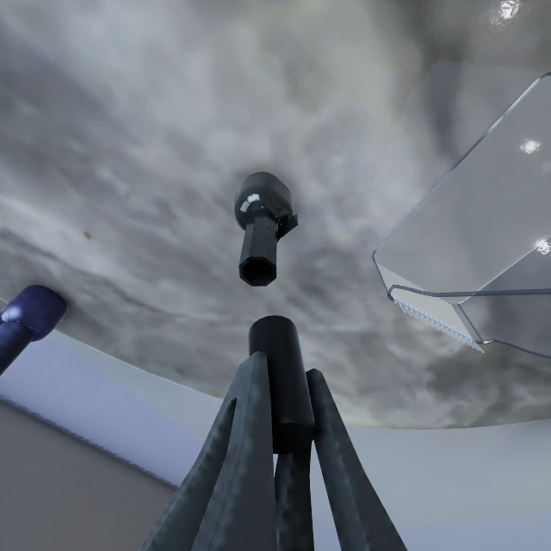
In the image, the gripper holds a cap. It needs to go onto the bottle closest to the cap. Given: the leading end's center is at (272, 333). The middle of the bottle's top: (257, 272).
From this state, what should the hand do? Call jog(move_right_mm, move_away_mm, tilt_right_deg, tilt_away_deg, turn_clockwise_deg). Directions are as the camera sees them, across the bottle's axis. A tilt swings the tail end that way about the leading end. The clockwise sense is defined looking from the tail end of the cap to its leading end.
jog(-7.8, -22.4, -6, 5, 0)
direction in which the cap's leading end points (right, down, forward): [-0.10, -0.55, 0.83]
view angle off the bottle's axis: 37°
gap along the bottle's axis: 12.2 mm
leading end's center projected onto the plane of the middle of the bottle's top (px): (273, 313)
